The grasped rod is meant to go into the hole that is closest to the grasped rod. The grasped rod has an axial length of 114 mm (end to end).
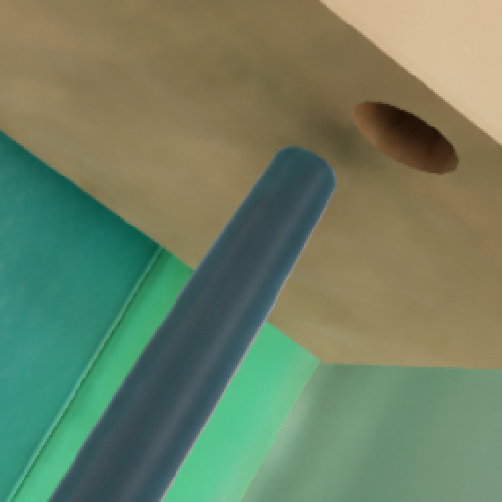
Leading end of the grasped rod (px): [312, 159]
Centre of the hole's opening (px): [403, 138]
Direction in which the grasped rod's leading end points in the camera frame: [0.52, -0.83, 0.20]
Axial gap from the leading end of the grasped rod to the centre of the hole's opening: 3.2 mm
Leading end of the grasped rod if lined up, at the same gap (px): [382, 174]
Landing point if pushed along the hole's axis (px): [333, 124]
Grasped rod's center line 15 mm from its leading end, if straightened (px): [209, 326]
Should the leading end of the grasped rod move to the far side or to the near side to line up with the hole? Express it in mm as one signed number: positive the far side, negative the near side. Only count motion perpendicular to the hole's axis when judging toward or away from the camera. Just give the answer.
-4.2
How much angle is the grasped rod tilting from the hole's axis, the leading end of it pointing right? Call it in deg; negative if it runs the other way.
0
